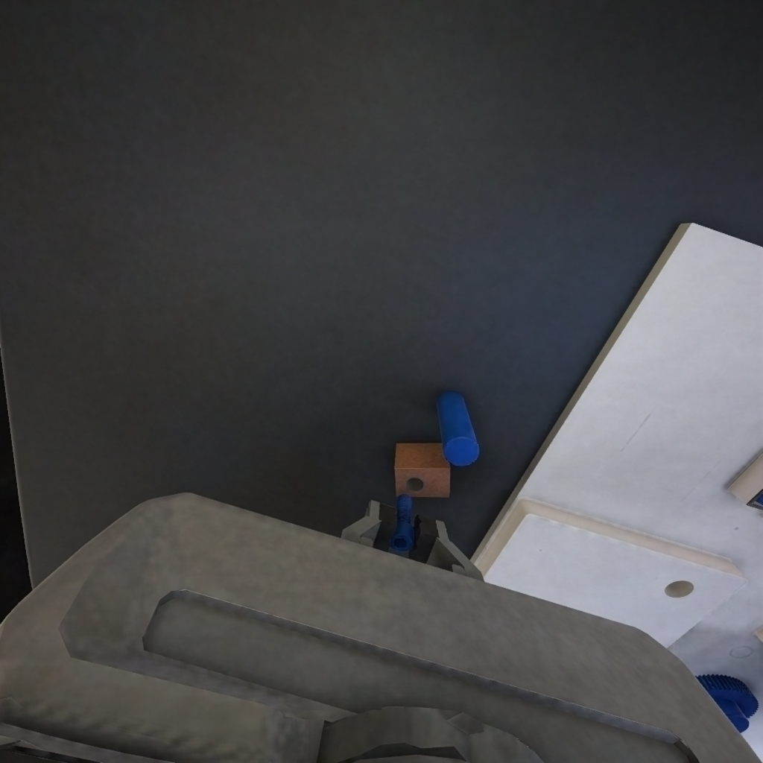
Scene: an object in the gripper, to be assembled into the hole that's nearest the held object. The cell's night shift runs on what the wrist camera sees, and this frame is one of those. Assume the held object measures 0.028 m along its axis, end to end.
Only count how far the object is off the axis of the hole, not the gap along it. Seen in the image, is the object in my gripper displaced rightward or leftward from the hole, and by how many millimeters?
Leftward, 5.8 mm
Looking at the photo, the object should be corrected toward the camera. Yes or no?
Yes
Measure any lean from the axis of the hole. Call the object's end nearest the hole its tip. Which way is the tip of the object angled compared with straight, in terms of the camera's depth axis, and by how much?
Toward the camera, 4°
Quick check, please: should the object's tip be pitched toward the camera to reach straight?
No
